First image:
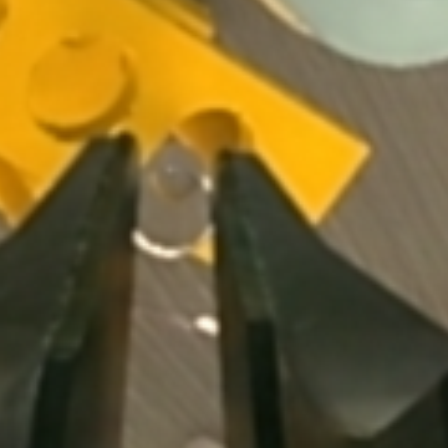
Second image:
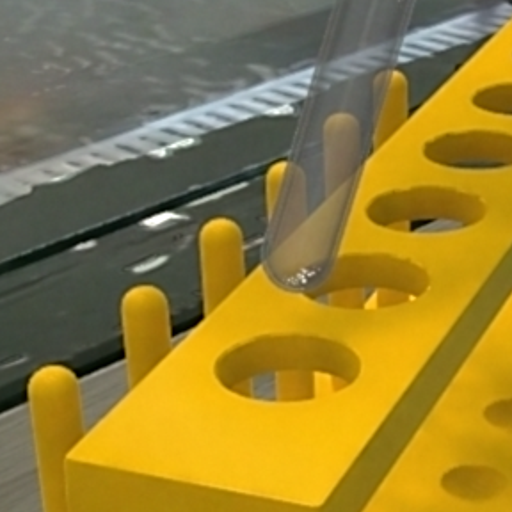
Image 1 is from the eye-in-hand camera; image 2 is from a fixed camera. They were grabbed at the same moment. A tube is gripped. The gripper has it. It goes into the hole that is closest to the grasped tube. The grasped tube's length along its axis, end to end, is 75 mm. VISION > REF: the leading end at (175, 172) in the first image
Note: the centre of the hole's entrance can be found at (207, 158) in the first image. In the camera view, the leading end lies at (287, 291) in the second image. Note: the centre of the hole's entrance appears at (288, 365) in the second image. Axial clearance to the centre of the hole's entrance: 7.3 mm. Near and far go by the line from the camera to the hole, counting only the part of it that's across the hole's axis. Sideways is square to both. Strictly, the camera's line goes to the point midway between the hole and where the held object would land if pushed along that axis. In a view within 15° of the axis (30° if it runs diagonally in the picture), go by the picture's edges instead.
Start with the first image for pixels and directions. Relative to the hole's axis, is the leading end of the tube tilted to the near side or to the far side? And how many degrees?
35 degrees to the far side
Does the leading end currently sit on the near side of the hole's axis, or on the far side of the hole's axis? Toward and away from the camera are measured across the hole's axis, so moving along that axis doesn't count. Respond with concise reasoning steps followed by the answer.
The first image: leading end at (175, 172), hole at (207, 158)
The second image: leading end at (287, 291), hole at (288, 365)
Let g be the gap along the axis, d the offset away from the first image's camera, and s the offset to the right in the first image
s ≈ -6.3 mm
In the first image it looks -2.1 mm out along the axis: 0.61 g + 0.79 d + 0.02 s = -2.1
In the second image it looks 11.3 mm out along the axis: 0.88 g - 0.36 d - 0.3 s = 11.3
Solving: g = 7.3 mm, d = -8.2 mm
Answer: Near side
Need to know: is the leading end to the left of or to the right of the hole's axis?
Left
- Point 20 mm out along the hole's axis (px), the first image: (252, 205)
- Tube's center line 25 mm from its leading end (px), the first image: (174, 181)
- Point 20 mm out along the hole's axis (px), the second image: (282, 242)
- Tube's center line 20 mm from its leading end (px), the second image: (325, 166)
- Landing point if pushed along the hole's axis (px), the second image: (289, 334)
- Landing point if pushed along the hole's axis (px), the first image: (160, 154)
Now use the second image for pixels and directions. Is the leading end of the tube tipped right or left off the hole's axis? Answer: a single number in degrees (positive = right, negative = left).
-20
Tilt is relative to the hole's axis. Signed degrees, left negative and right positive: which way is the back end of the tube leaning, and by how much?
+20°
